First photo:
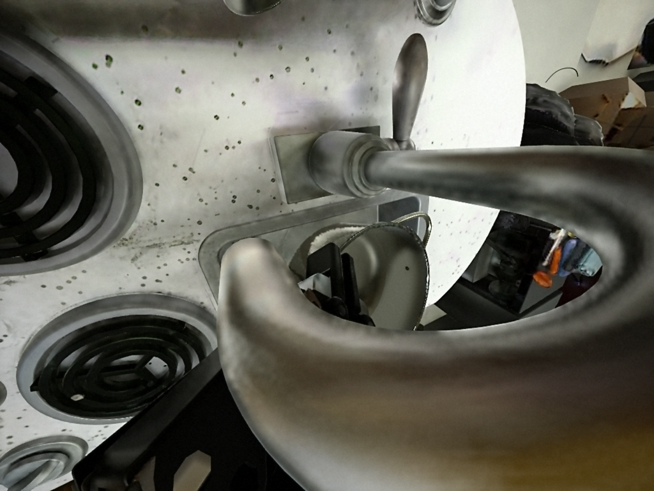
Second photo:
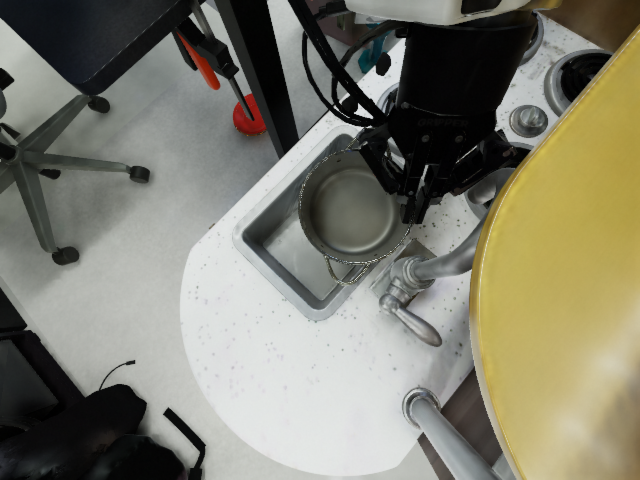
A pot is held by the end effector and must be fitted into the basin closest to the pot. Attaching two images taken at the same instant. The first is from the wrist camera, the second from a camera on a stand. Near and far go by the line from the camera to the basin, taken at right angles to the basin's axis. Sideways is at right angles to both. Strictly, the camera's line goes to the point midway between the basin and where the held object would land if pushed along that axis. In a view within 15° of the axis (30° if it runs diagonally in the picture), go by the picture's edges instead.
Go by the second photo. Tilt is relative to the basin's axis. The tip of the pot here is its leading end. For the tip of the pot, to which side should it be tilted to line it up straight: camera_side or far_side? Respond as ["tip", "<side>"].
["tip", "camera_side"]
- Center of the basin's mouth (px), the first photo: (341, 280)
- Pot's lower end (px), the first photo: (334, 280)
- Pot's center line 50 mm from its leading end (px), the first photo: (369, 301)
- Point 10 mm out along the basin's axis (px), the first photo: (345, 284)
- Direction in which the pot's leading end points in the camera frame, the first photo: [-0.55, -0.19, 0.82]
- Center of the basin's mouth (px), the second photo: (331, 215)
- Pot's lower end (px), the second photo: (353, 211)
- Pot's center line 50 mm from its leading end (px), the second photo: (355, 207)
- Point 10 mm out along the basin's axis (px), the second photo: (331, 213)
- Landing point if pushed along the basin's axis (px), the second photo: (352, 216)
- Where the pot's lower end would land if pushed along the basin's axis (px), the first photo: (324, 269)

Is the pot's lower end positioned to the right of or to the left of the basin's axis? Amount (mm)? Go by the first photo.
Left, 6 mm

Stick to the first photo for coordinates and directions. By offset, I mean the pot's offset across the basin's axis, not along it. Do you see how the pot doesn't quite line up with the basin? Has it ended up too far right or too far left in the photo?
It's ended up too far left.
